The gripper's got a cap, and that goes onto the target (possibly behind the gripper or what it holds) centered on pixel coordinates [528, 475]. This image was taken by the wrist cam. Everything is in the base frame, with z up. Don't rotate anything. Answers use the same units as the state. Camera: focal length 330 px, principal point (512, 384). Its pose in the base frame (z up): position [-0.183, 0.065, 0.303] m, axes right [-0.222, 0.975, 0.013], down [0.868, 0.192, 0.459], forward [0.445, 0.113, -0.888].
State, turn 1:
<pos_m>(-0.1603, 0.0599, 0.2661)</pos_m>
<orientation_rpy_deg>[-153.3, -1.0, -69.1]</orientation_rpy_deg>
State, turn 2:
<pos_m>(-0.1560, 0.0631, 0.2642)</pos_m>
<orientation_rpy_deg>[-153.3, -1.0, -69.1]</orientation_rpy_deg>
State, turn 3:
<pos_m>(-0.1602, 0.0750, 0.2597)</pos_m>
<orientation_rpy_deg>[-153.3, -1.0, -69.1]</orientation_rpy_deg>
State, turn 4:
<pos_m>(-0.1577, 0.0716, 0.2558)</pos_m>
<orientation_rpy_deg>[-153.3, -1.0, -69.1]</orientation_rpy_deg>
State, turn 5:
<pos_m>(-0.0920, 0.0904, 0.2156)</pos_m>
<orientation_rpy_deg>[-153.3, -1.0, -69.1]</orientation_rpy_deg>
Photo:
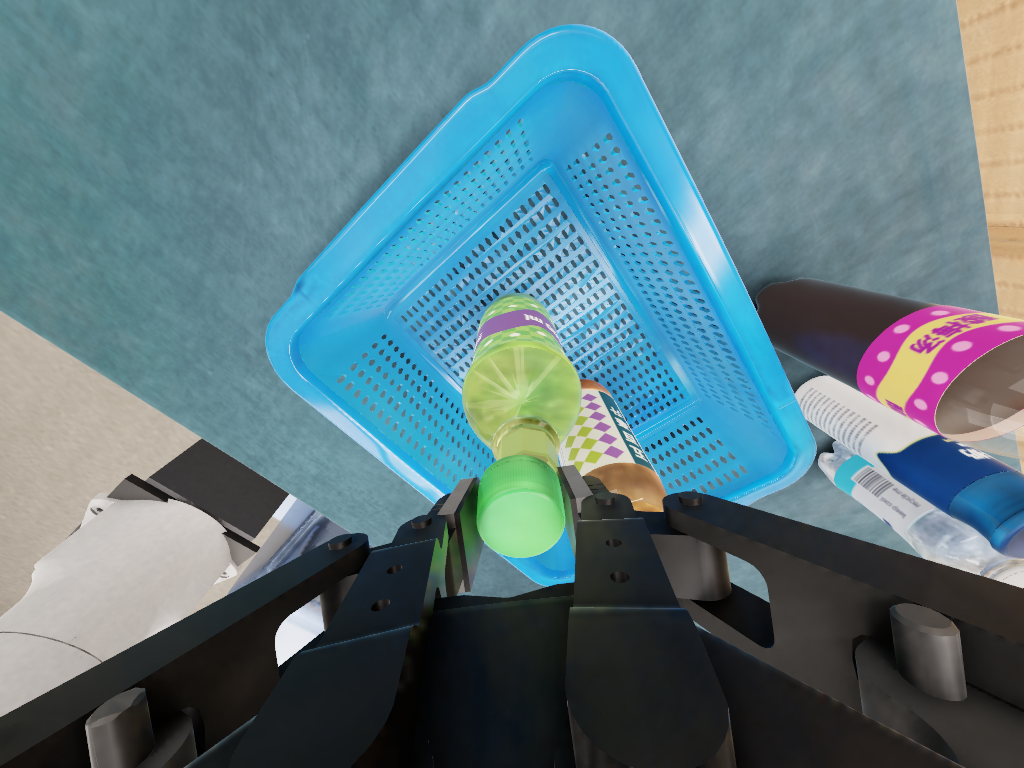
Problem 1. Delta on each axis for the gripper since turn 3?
(0.0682, 0.0154, -0.0441)
